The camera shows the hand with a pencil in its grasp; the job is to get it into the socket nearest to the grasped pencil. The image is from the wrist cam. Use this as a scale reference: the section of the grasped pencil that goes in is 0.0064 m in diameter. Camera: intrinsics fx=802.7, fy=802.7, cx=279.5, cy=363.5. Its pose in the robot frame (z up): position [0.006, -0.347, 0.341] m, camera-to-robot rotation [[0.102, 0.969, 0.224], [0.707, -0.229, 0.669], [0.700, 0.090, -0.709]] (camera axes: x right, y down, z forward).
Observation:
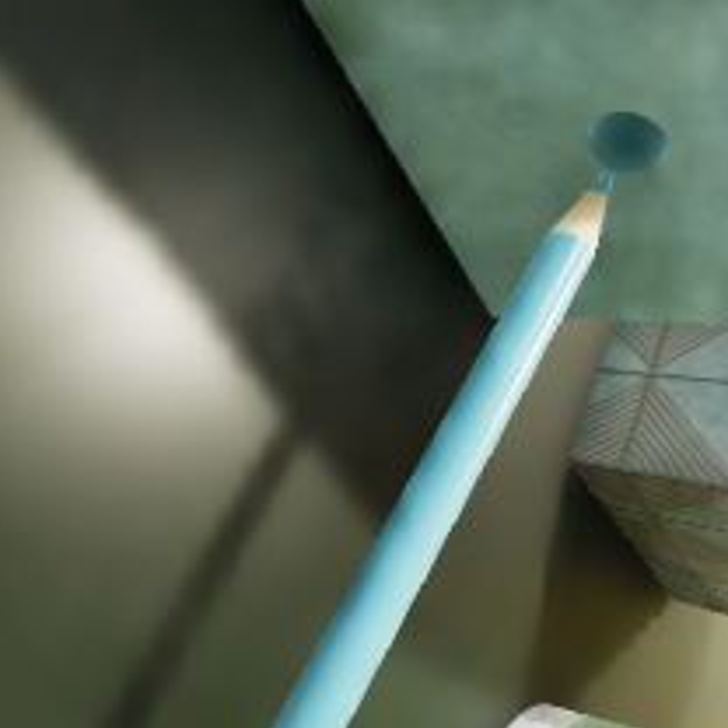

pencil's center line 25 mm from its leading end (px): (535, 309)
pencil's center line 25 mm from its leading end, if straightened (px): (545, 304)
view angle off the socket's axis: 44 degrees
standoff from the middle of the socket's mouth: 6.1 mm
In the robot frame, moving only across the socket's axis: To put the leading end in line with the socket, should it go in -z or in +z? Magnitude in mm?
0.4 mm +z
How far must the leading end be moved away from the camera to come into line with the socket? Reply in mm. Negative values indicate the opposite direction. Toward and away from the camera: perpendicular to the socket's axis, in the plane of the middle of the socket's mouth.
-0.2
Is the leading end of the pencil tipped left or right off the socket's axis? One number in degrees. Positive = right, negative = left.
2
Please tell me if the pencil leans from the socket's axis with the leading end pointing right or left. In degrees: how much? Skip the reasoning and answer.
2 degrees right
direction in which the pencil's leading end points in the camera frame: [0.52, -0.80, 0.30]
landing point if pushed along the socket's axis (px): (623, 143)
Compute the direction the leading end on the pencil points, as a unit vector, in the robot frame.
[-0.66, 0.75, 0.08]
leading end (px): (609, 172)
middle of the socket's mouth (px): (626, 143)
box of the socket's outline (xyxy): [587, 112, 667, 172]
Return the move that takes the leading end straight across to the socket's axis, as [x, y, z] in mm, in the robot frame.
[0.0, 0.0, 0.4]
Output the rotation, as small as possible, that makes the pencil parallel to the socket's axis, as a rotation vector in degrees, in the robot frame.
[-4, -3, -3]
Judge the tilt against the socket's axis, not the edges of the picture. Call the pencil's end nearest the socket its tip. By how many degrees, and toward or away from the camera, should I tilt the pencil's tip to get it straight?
5 degrees, away from the camera.
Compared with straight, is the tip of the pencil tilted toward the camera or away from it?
The tip is tilted 5° toward the camera.
